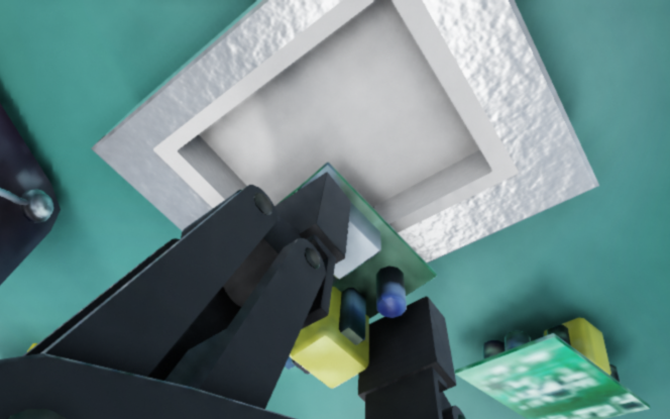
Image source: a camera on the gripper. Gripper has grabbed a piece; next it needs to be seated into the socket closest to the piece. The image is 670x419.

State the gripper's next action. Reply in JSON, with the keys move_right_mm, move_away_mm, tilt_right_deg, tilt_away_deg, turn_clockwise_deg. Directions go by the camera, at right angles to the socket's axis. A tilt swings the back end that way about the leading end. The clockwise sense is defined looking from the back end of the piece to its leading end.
{"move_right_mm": 0.4, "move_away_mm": -28.4, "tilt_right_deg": -1, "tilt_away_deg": 6, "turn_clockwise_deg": 7}

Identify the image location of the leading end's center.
(305, 278)

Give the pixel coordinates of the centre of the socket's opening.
(332, 160)

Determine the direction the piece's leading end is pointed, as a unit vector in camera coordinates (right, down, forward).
[0.06, -0.54, 0.84]

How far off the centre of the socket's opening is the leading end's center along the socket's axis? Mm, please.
6 mm

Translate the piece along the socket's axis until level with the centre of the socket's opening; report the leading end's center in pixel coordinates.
(309, 261)
